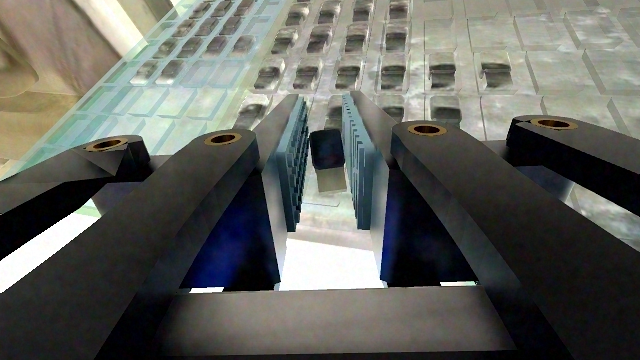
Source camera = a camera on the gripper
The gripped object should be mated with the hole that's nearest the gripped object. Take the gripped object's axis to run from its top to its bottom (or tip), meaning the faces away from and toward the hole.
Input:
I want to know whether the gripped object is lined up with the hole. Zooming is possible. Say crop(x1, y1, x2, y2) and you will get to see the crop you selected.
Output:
crop(270, 110, 390, 230)
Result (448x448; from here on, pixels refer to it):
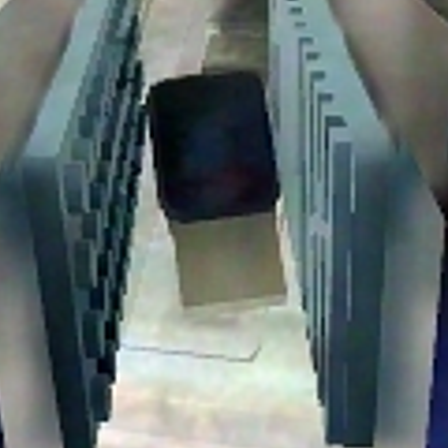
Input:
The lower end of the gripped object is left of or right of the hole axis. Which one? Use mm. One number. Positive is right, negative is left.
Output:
3
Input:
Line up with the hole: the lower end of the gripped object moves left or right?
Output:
Left
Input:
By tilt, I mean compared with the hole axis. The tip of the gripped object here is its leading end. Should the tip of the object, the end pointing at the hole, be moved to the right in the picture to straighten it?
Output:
Yes
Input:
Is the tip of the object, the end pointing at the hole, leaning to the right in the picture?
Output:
No
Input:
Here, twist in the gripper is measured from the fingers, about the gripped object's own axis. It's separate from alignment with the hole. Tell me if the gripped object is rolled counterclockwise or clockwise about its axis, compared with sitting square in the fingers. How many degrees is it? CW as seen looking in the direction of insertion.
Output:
6° counterclockwise
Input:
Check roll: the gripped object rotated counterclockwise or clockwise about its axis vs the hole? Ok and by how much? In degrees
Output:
17° counterclockwise
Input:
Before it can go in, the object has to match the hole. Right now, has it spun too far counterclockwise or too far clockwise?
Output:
counterclockwise
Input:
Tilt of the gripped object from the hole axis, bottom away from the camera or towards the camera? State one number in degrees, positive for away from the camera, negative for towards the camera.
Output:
15
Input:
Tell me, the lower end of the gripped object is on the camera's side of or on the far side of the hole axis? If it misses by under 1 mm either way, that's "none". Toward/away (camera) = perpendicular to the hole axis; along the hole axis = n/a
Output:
none
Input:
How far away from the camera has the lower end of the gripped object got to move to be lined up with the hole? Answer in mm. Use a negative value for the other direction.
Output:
0
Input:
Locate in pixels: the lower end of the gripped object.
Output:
[218, 202]
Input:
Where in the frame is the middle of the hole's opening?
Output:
[205, 231]
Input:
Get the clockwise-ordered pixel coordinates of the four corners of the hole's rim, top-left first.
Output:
[160, 124], [300, 131], [258, 359], [99, 341]
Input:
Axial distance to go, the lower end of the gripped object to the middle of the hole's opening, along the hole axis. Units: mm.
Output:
6 mm
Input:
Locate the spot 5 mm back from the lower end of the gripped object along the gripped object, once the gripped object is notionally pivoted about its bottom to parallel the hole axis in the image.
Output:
[213, 177]
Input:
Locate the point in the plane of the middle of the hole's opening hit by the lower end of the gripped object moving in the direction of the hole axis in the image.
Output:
[225, 229]
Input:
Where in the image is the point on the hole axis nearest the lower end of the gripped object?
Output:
[198, 204]
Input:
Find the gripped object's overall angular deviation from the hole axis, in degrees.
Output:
15
